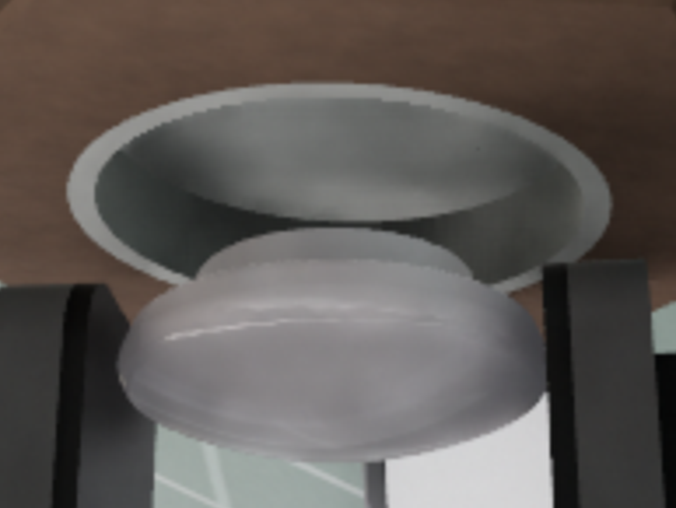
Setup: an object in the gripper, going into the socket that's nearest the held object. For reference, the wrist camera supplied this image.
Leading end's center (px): (334, 284)
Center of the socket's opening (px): (339, 212)
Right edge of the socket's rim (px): (582, 220)
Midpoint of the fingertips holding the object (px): (330, 410)
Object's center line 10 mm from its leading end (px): (334, 420)
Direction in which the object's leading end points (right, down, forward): [0.00, -0.93, 0.37]
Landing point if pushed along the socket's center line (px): (336, 224)
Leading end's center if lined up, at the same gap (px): (337, 273)
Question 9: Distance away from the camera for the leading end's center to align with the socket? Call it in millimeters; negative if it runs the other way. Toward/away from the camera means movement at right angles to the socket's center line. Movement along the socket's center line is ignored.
-2.0
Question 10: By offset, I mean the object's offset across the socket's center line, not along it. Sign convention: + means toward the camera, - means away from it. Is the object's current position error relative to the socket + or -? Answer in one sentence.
The error is -.
